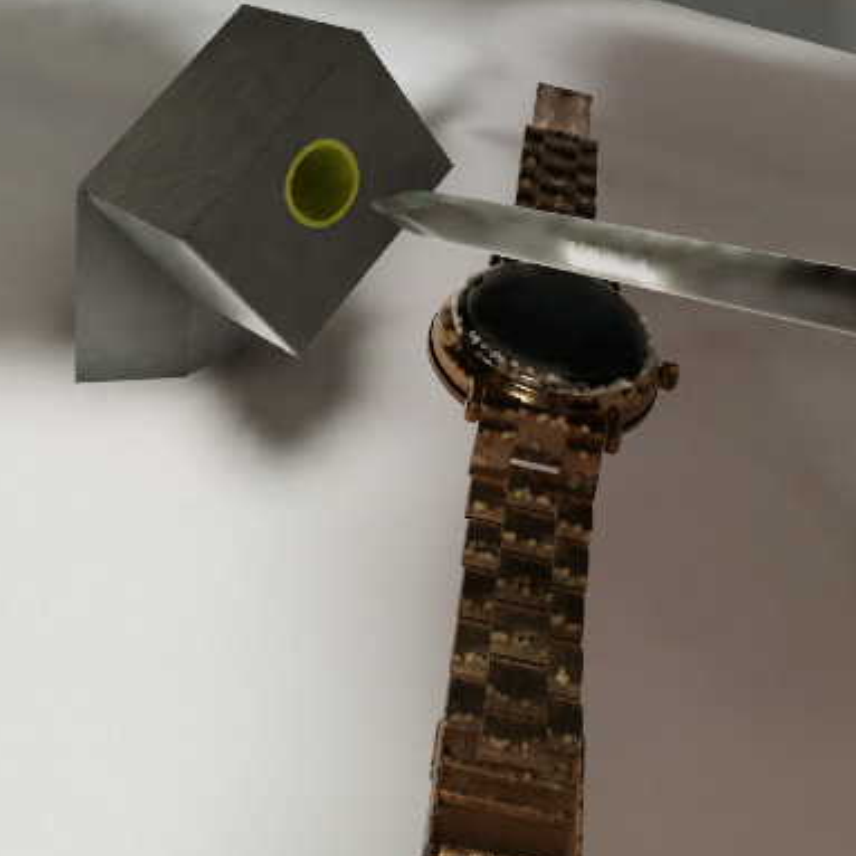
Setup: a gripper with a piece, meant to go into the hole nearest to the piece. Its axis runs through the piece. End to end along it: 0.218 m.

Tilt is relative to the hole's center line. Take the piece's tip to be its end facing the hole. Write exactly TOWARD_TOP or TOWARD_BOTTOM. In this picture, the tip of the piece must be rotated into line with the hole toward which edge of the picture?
TOWARD_TOP
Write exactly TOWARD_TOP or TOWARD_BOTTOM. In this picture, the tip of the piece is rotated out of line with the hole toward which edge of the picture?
TOWARD_BOTTOM
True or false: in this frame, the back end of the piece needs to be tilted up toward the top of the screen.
False
